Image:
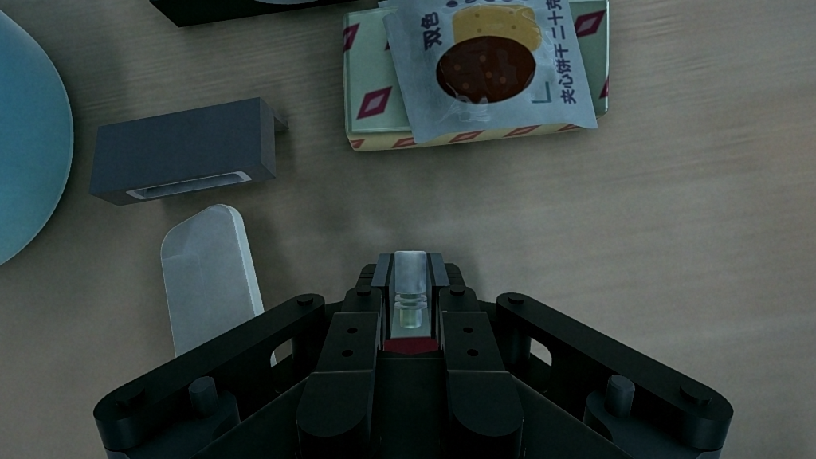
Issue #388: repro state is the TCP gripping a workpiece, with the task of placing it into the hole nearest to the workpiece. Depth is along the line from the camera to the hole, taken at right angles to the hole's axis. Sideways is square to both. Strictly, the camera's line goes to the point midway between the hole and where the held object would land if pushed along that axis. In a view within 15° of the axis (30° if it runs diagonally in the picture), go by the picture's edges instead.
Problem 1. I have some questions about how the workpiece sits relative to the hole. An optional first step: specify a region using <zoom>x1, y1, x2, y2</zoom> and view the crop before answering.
<zoom>90, 130, 360, 400</zoom>
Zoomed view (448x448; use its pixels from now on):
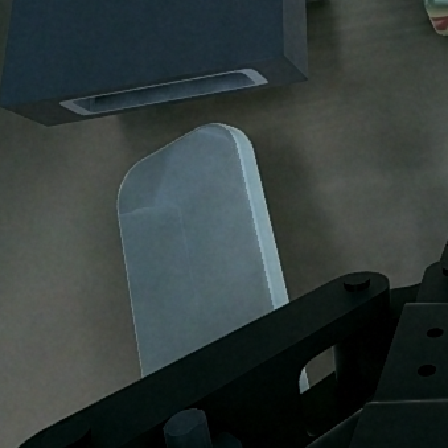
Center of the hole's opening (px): (165, 92)
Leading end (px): (176, 145)
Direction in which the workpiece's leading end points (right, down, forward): [-0.35, -0.89, 0.29]
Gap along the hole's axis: 9.9 mm
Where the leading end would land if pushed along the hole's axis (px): (178, 116)
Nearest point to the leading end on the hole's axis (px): (163, 123)
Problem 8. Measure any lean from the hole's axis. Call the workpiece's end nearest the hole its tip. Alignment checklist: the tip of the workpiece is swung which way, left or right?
left
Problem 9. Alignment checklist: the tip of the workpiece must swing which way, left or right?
right
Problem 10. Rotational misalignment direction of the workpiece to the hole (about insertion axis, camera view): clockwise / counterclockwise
counterclockwise
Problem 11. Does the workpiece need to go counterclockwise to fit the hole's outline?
No
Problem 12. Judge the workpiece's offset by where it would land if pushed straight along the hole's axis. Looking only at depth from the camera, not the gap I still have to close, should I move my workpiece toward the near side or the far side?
Toward the near side.
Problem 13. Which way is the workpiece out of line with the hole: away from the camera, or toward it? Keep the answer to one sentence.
It is out of line away from the camera.
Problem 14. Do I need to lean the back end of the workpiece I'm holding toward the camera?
No.
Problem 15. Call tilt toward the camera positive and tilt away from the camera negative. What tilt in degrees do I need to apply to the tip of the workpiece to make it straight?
+6°
